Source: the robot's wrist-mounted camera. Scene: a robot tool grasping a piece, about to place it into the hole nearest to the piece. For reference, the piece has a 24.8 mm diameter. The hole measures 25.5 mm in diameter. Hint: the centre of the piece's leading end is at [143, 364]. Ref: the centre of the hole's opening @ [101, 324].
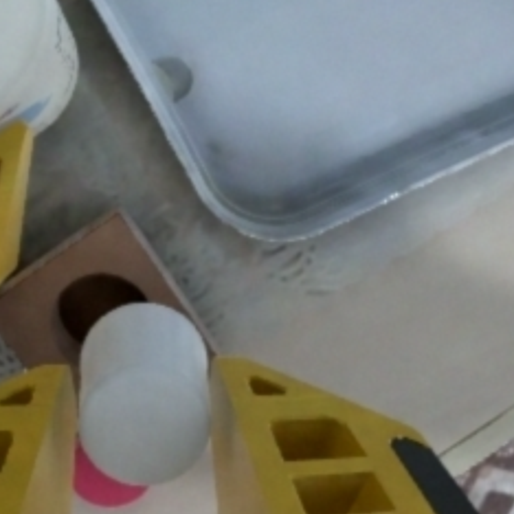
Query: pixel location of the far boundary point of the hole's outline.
[100, 372]
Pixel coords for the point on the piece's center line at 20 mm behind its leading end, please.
[144, 404]
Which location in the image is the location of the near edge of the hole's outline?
[103, 273]
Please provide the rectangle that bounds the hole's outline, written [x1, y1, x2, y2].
[50, 273, 153, 372]
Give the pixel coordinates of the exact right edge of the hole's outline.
[153, 326]
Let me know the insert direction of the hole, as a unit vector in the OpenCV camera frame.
[-0.04, -0.31, 0.95]
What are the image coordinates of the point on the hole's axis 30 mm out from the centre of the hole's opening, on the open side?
[95, 366]
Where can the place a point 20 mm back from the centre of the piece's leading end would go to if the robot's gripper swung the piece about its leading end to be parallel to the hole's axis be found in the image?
[147, 405]
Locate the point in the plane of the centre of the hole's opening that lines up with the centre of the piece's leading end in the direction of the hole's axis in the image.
[140, 321]
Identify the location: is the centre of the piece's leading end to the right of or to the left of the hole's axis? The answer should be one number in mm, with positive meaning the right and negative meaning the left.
9.5
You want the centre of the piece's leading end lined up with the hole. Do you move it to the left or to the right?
Left
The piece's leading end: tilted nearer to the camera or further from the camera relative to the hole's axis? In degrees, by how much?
0.8° further
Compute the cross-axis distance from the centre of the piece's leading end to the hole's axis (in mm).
9.5
